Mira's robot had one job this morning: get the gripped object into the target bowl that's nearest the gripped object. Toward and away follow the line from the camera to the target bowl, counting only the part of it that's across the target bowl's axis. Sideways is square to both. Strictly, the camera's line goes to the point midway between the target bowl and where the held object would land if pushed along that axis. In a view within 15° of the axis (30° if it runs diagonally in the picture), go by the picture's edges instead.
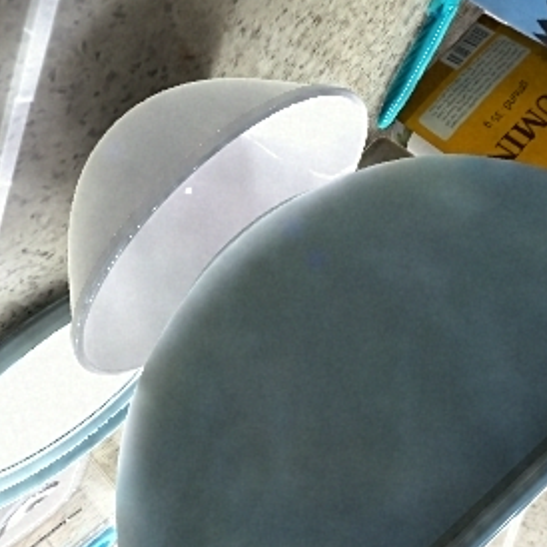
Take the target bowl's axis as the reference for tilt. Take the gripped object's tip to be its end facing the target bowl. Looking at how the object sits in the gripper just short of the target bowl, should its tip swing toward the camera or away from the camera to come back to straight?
Its tip should swing 11° toward the camera.
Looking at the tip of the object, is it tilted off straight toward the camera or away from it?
Away
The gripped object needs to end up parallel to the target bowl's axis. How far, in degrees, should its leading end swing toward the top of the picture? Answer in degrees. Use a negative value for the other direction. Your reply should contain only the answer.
-4
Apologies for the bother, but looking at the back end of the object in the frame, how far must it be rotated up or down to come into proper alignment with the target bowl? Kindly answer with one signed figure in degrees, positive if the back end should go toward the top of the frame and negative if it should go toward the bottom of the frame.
+4°
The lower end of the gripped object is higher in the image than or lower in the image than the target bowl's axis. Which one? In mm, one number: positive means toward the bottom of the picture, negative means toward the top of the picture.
-1.2
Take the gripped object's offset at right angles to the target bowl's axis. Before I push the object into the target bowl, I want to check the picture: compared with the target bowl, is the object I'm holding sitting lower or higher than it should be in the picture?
higher
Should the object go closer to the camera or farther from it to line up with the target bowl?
Farther
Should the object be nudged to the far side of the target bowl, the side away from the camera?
Yes
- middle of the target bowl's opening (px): (237, 243)
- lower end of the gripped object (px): (280, 280)
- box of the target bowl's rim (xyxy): [84, 97, 354, 370]
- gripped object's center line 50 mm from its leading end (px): (388, 407)
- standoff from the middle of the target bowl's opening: 21.8 mm
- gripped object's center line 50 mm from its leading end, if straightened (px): (399, 399)
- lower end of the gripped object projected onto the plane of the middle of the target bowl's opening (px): (236, 236)
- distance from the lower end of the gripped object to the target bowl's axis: 5.1 mm
